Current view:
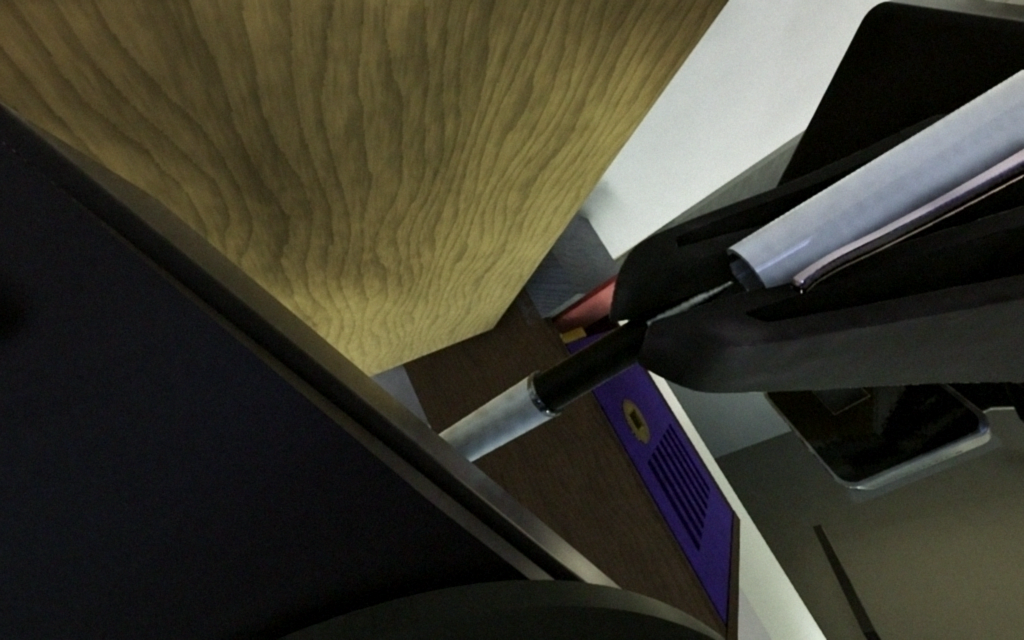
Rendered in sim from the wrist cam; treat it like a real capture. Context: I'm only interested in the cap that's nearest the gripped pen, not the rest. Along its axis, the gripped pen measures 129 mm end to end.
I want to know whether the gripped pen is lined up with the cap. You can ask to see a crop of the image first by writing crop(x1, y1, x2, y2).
crop(520, 110, 820, 410)
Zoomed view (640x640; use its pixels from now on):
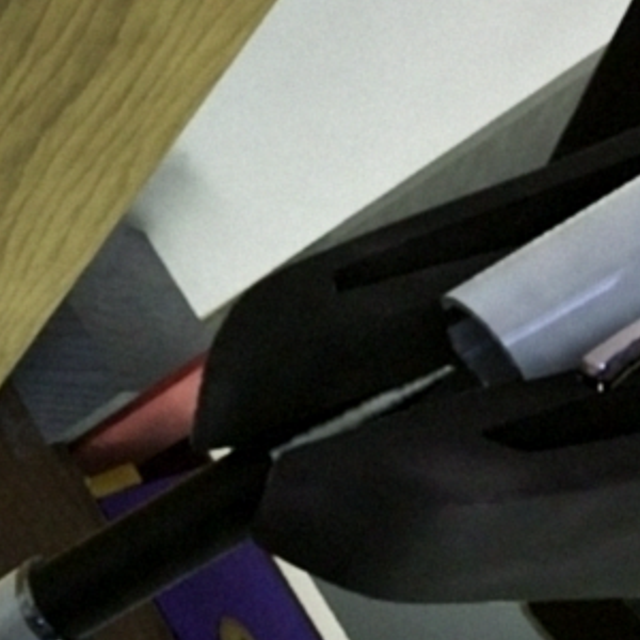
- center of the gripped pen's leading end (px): (454, 367)
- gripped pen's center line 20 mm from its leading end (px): (209, 513)
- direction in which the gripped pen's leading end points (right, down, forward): [0.69, -0.53, -0.49]
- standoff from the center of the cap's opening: 2.1 mm
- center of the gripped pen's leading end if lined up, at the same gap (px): (451, 368)
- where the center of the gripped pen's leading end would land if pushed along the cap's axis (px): (484, 350)
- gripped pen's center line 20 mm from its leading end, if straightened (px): (195, 518)
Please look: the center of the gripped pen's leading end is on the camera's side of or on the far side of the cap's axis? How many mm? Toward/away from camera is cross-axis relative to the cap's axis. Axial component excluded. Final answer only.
0.7 mm to the camera's side
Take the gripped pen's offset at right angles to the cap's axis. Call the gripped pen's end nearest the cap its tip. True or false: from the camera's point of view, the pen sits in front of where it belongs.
True
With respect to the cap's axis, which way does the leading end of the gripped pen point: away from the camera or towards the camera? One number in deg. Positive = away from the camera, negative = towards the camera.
-15
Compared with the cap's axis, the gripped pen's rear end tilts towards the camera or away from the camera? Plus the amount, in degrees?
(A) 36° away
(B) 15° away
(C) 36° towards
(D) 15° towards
B
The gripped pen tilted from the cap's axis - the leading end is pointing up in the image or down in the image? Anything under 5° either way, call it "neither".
neither
